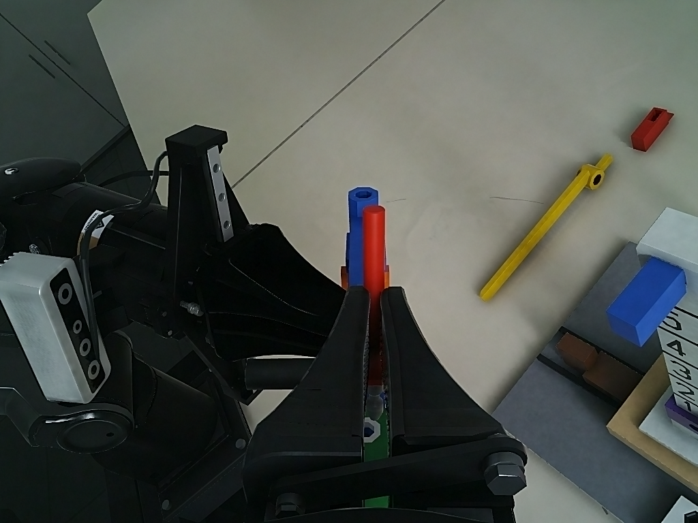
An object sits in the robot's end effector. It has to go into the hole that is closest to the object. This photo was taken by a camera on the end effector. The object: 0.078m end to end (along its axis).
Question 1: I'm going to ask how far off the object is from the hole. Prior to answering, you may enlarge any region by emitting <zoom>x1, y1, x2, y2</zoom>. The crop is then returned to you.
<zoom>330, 330, 490, 490</zoom>
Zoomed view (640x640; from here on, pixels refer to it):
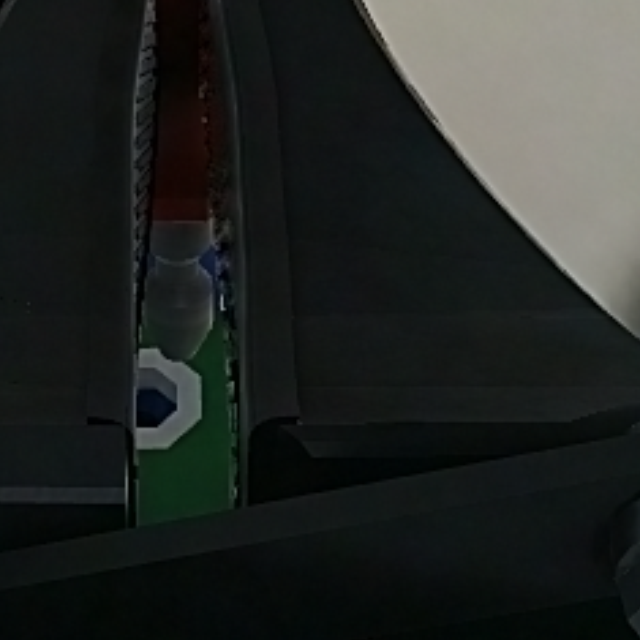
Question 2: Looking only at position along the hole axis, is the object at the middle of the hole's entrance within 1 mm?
no
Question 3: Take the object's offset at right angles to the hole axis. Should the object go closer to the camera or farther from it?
Farther
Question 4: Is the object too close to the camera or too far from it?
Too close
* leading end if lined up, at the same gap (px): (139,312)
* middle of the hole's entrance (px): (140,398)
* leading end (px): (177,351)
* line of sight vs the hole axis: 36.9°
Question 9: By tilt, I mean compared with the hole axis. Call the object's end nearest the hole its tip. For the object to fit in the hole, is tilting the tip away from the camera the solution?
Yes
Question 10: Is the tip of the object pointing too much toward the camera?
Yes
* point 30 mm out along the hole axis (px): (137,173)
